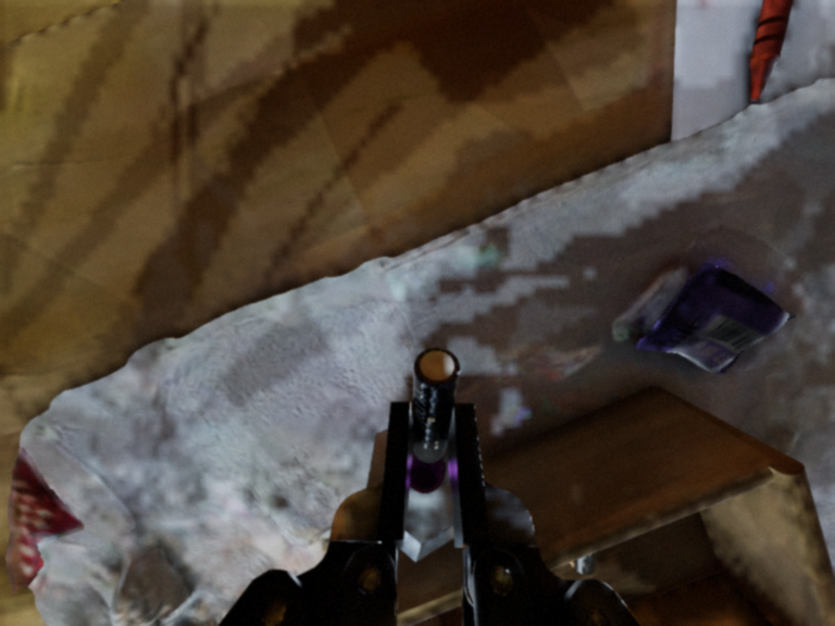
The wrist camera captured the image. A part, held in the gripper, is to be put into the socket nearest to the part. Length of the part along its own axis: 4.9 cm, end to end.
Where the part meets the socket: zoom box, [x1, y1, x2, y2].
[340, 360, 510, 530]
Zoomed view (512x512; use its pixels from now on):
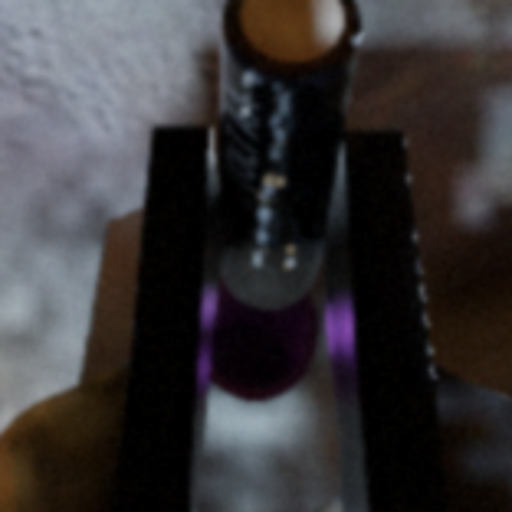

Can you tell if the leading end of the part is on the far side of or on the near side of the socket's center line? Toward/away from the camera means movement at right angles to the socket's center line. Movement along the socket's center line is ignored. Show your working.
Leading end at (267,258), socket at (253,324)
Gap along the axis ≈ 16.5 mm
Pushed straight in, it lands at (256,312)
Its miss has a component of 13.0 px to the far side
Scale that way ≈ 7.34 px/mm
Offset = 13.0 / 7.34 = 1.8 mm
Final answer: far side

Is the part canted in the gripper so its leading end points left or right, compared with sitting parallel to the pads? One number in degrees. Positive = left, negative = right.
2

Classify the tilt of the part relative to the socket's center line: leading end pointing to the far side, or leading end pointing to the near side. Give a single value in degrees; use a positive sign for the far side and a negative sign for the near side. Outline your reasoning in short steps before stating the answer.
If it were straight, the part would be seen about 25° from end-on
It's seen about 24° from end-on
Its rear end leans 25 - 24 = 1° to the near side, so its leading end points to the far side
Final answer: 1
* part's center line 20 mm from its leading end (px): (281,181)
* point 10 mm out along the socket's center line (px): (259,293)
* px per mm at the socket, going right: 7.2
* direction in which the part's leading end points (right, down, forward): [-0.05, 0.75, 0.66]
